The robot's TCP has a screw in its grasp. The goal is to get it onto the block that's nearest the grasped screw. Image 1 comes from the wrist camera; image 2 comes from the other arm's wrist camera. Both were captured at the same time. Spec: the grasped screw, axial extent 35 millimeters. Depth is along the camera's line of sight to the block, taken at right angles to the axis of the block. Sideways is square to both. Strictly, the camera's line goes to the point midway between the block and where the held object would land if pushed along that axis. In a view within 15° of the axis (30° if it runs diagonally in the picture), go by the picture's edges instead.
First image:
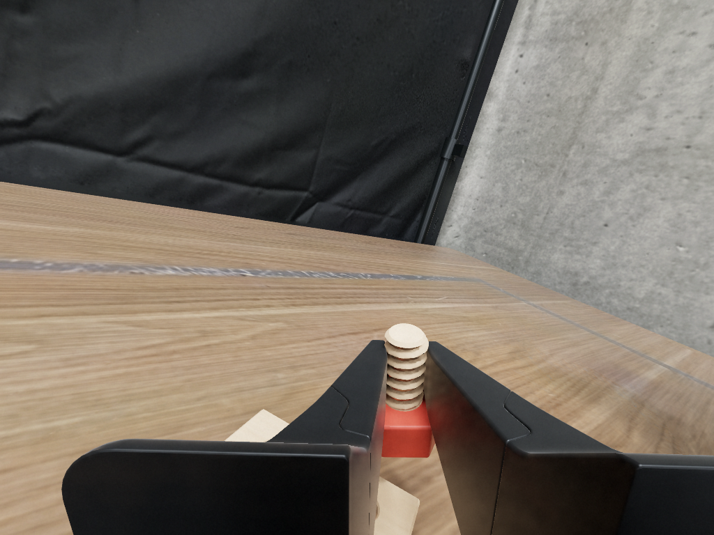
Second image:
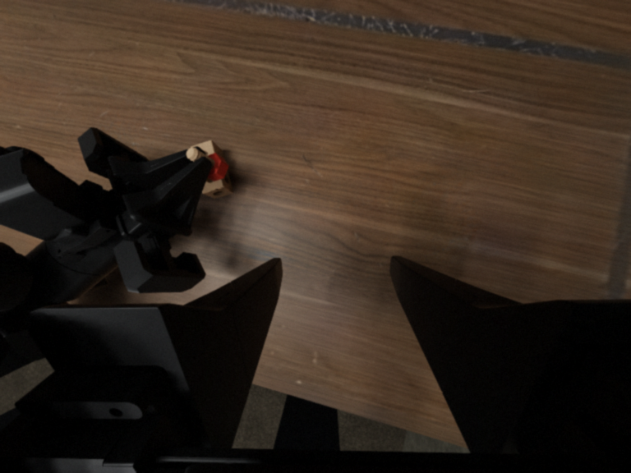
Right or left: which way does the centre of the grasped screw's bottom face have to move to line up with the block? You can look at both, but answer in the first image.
left
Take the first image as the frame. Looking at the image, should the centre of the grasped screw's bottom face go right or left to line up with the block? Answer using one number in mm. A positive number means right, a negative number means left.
-18.8
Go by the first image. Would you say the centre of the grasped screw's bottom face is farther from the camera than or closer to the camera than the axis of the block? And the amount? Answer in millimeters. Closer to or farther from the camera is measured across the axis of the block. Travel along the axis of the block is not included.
farther, 16.7 mm
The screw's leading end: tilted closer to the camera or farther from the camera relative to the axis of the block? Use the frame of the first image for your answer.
farther
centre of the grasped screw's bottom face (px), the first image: (400, 425)
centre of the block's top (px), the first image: (316, 476)
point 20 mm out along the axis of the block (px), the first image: (334, 421)
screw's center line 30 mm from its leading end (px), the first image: (406, 347)
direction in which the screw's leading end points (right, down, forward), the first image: [0.00, 0.92, 0.40]
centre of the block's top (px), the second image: (206, 166)
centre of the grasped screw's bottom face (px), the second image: (219, 169)
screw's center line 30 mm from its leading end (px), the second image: (195, 155)
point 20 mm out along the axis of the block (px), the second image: (196, 159)
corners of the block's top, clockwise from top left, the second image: (190, 146), (211, 139), (224, 187), (202, 193)
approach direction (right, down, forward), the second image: [0.05, 0.05, 1.00]
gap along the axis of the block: 15.3 mm
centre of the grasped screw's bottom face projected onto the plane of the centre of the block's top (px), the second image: (225, 174)
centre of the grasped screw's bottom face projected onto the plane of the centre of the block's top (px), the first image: (386, 462)
